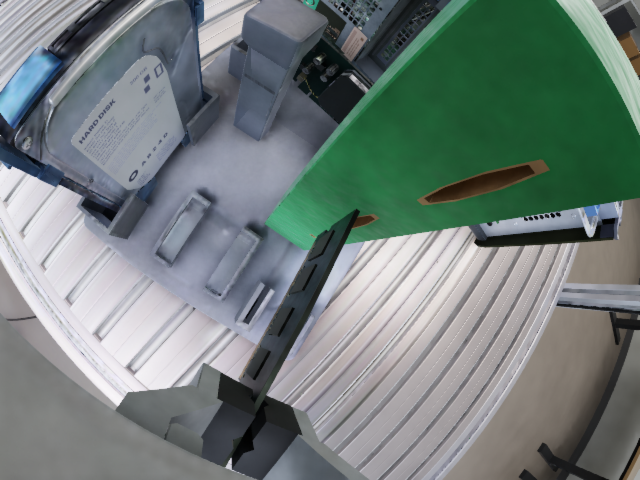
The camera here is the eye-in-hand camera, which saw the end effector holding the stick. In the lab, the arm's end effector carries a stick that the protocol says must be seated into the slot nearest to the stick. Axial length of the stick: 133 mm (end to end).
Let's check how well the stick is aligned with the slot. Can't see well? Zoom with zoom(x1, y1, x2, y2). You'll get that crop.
zoom(190, 110, 500, 420)
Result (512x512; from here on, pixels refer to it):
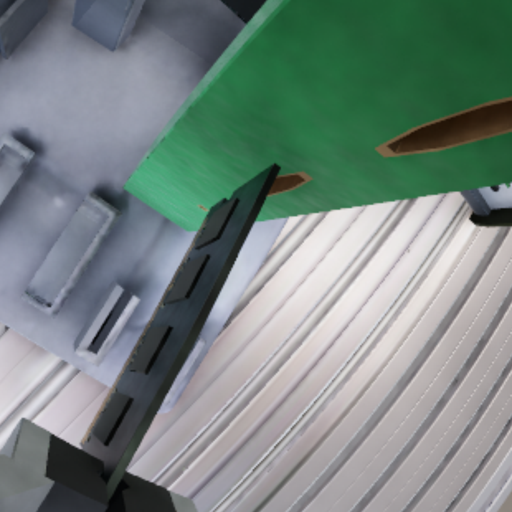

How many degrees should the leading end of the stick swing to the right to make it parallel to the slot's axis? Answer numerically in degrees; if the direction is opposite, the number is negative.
4

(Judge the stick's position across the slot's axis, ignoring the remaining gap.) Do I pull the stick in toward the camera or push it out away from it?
Push it out away from the camera, 12 mm.

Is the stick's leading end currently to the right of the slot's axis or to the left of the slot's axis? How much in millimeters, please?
left, 5 mm

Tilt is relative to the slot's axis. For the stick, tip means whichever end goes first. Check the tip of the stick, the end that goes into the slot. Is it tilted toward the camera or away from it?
Away from it

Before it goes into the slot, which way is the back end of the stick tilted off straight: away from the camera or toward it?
The back end is tilted 13° toward the camera.
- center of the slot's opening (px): [272, 186]
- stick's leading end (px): [241, 189]
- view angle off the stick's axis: 61 degrees
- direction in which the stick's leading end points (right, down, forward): [0.44, -0.80, 0.42]
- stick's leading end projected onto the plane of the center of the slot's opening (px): [260, 158]
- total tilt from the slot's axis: 13 degrees
